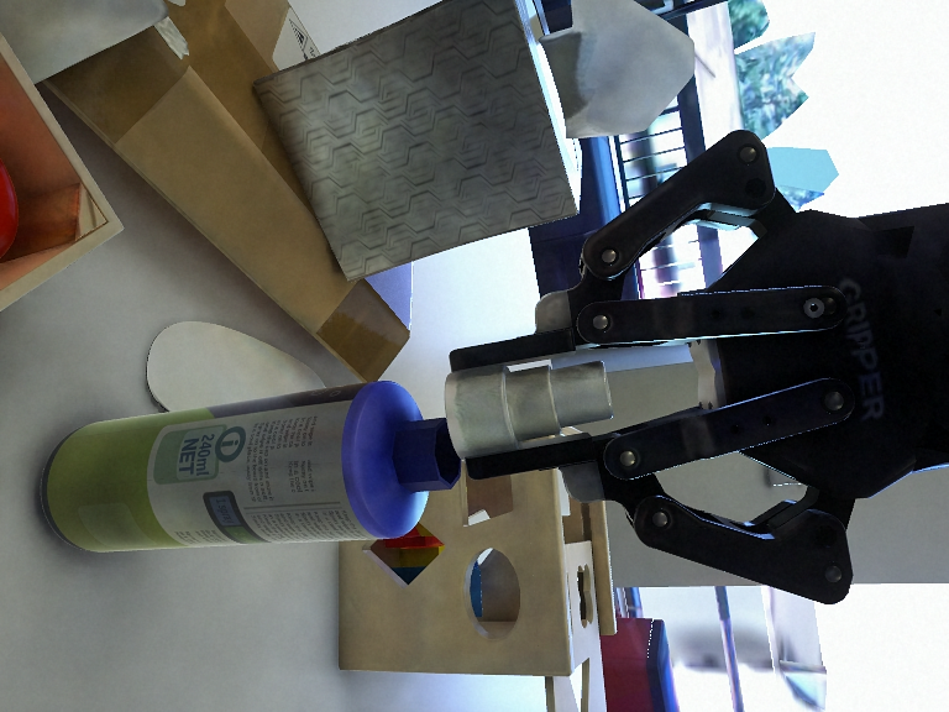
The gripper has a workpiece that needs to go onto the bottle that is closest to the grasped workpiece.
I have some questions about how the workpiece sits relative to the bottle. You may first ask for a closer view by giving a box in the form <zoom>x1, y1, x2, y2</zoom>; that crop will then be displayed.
<zoom>330, 220, 660, 550</zoom>
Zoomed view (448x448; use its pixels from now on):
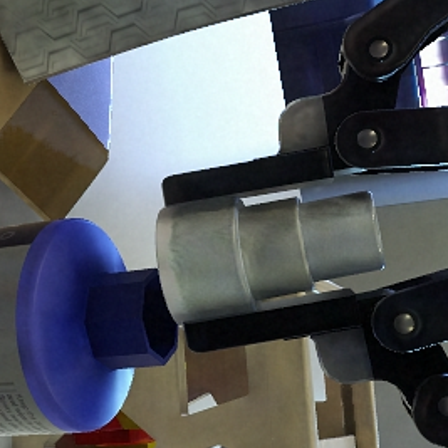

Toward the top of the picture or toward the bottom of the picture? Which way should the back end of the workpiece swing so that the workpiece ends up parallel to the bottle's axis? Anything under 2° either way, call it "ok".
Down

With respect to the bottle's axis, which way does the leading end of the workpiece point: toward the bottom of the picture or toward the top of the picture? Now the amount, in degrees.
Down, 3°

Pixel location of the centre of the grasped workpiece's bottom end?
(172, 267)

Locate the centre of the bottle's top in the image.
(160, 316)

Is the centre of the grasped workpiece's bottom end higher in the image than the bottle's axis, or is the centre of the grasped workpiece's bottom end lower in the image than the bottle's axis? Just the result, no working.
Higher

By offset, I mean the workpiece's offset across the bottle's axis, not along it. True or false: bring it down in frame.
True

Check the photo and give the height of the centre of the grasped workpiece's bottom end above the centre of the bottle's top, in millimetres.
5 mm

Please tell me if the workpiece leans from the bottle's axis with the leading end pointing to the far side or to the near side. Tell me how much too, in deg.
Near side, 9°

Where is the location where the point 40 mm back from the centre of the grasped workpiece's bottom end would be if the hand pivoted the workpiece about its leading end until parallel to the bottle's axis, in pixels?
(345, 246)

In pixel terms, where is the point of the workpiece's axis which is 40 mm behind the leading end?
(347, 237)

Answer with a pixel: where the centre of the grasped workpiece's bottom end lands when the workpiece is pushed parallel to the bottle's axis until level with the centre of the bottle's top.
(151, 269)

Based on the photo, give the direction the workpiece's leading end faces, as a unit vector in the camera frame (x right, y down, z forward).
[-0.96, 0.18, 0.20]

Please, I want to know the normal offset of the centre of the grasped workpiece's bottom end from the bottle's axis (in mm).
11 mm

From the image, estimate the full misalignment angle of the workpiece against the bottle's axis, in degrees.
9°
